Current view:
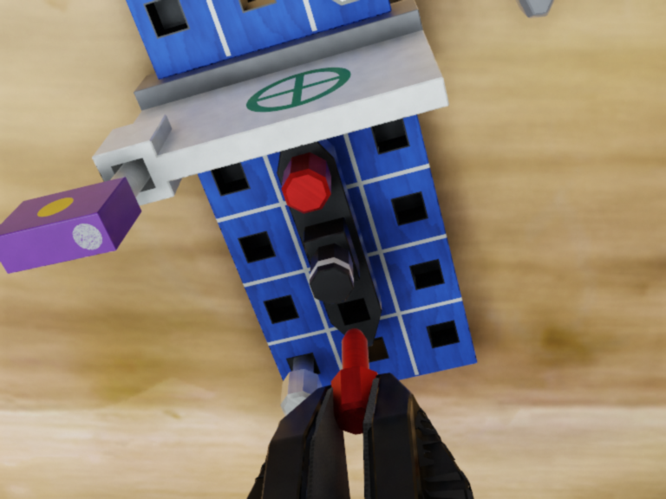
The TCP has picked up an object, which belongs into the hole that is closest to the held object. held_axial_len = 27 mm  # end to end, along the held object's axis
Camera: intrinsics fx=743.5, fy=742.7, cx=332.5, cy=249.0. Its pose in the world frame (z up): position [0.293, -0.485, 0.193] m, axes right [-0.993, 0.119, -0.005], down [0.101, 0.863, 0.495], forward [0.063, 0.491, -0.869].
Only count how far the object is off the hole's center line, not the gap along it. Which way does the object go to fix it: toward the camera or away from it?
Away from the camera, 8.0 mm.
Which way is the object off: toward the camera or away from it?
Toward the camera, 8.0 mm.
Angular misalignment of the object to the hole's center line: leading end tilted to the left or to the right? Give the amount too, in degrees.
Left, 1 deg
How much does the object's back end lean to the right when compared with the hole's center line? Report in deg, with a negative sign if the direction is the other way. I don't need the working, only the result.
1
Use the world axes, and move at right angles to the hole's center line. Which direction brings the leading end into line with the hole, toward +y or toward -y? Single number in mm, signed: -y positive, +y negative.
-8.0
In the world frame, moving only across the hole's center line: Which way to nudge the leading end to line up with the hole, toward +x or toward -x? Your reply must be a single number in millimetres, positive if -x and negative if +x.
-0.4
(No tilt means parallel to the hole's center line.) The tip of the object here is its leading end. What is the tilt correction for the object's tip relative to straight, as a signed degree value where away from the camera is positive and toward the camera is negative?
+9°
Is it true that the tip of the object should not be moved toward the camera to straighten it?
Yes
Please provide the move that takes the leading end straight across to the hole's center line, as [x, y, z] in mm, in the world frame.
[0.4, 8.0, 0.0]
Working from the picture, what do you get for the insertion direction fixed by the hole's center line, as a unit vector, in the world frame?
[0.00, 0.00, -1.00]
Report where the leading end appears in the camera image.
x=354, y=333
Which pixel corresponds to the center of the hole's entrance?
x=354, y=311
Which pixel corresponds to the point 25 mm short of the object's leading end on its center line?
x=357, y=413
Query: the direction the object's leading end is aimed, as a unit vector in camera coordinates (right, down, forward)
[-0.01, -0.63, 0.78]
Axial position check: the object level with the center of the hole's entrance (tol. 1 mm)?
No
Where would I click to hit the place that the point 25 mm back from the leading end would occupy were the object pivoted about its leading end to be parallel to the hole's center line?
x=356, y=401
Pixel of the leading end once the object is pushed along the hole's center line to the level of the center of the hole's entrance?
x=352, y=287
